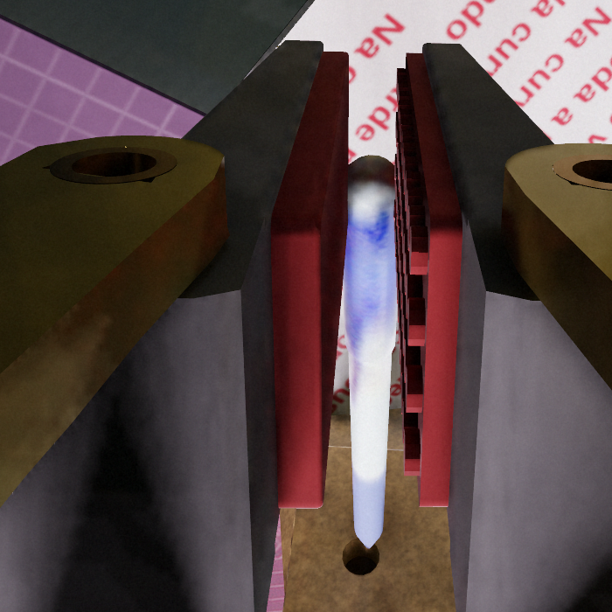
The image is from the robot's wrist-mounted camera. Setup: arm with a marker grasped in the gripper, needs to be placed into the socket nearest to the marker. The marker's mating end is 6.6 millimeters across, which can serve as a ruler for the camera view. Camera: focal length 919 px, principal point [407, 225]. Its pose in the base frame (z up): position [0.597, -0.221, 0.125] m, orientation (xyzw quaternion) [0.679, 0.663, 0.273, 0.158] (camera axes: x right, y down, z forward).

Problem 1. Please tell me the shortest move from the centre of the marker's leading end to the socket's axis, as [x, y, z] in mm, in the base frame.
[0.5, -2.2, 1.5]
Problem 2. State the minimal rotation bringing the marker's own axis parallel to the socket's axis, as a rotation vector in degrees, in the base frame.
[0, -3, 0]
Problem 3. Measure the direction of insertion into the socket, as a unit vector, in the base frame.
[0.96, 0.04, -0.28]
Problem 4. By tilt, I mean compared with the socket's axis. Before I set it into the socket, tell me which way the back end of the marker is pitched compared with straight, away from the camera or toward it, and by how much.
Toward the camera by 3.0°
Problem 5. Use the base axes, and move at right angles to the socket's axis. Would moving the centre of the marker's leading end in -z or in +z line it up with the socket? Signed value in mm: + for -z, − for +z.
-1.5
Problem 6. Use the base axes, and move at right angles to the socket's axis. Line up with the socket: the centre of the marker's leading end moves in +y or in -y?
-y
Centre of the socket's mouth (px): [360, 556]
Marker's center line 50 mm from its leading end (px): [369, 474]
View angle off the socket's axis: 18.6 deg
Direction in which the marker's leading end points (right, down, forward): [-0.04, 0.58, 0.81]
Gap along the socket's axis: 2.6 mm
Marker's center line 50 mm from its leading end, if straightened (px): [369, 462]
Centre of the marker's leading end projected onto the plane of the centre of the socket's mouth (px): [368, 548]
